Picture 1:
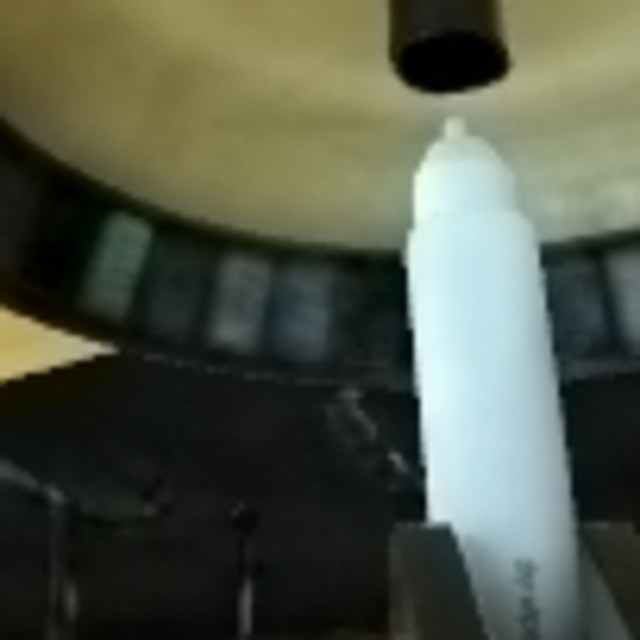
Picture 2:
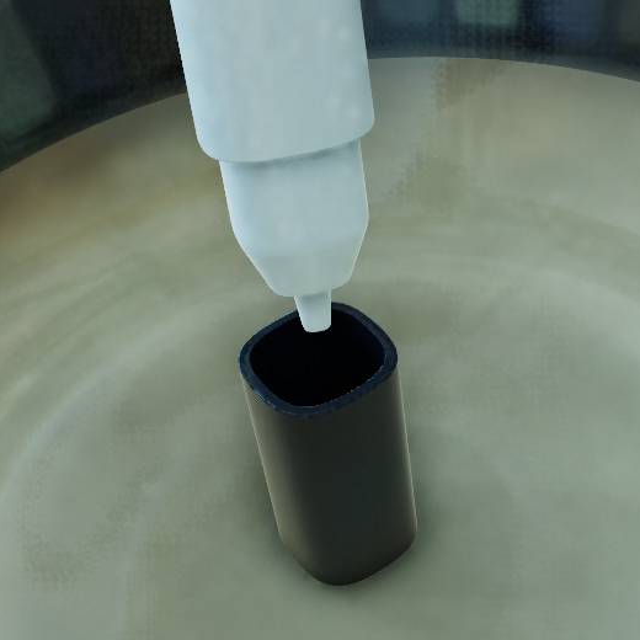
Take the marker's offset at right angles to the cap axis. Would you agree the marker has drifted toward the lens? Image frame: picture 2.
Yes
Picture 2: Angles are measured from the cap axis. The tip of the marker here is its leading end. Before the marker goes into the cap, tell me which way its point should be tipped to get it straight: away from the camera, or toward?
Away
